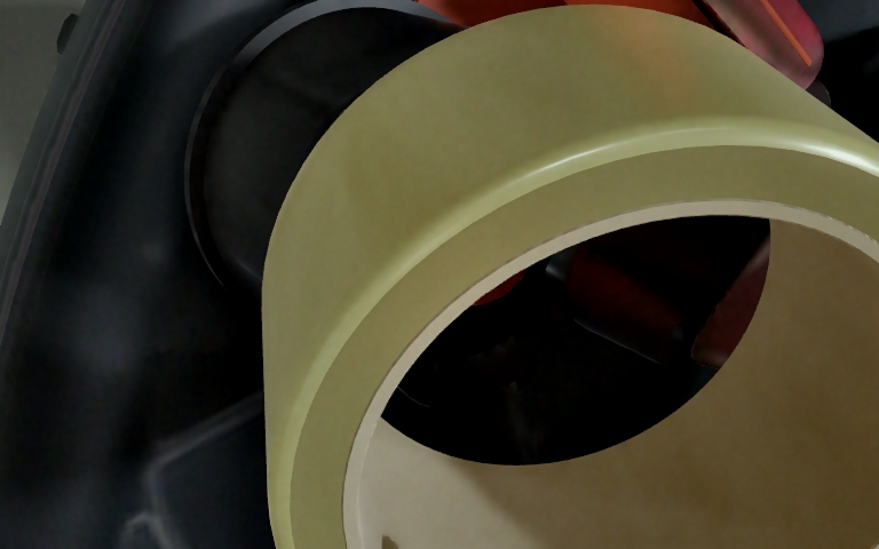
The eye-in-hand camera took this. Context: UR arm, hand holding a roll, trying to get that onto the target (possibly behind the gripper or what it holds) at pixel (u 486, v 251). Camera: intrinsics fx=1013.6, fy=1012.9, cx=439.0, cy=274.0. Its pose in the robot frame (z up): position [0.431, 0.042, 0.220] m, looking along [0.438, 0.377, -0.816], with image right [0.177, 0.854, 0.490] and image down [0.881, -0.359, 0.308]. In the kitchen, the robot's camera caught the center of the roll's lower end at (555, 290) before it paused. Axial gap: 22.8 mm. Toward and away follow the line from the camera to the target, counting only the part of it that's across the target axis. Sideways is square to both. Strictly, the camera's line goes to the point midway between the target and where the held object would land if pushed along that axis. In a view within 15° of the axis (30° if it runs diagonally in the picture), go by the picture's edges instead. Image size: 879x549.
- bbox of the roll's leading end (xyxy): [262, 1, 829, 507]
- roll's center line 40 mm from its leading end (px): (633, 439)
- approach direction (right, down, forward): [-0.49, -0.31, 0.82]
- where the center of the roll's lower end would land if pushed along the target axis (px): (484, 251)

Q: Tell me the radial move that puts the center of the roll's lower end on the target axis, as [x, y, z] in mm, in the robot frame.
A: [0.3, 0.4, 0.0]

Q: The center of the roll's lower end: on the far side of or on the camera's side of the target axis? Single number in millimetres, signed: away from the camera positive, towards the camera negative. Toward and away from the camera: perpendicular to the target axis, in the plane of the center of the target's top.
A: -0.5

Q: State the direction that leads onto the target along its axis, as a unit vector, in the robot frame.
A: [0.00, 0.00, -1.00]

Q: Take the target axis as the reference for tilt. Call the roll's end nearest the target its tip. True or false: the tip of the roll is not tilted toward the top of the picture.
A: False

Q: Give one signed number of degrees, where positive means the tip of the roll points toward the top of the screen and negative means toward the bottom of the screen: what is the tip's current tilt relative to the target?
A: 19

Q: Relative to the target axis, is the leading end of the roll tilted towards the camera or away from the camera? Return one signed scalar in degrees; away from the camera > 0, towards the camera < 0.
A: 11

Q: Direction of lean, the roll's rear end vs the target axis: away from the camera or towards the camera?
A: towards

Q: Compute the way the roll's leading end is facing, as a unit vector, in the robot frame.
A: [-0.09, 0.36, -0.93]
